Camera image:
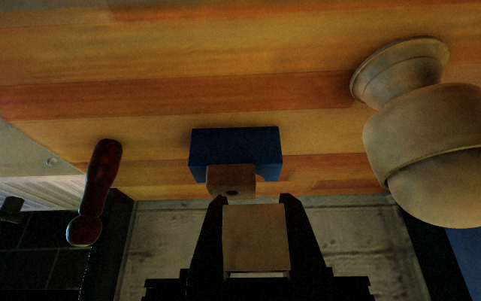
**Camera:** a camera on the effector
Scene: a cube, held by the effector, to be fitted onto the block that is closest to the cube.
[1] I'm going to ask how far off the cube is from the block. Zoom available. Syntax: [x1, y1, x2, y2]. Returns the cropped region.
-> [150, 121, 330, 301]
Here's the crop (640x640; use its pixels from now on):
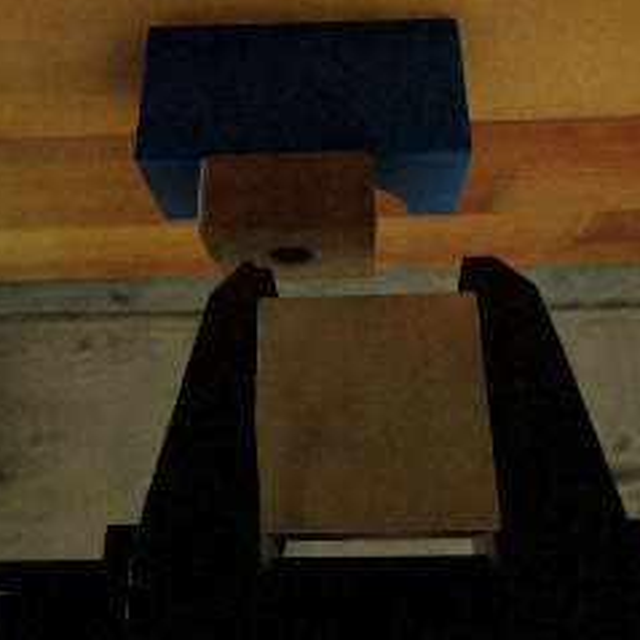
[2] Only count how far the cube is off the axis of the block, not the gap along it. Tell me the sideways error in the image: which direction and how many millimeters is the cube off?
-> Right, 12.3 mm
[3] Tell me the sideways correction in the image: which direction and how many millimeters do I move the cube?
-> Left, 12.3 mm
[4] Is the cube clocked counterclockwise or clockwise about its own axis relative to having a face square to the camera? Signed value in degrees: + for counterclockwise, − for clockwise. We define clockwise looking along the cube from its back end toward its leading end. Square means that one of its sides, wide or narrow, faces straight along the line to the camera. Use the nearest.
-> 0
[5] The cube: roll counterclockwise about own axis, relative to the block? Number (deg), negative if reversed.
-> 1
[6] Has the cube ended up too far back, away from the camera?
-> No
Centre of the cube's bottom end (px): [368, 322]
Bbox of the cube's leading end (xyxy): [258, 291, 476, 347]
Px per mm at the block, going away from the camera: 1.9
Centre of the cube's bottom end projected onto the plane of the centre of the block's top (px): [363, 219]
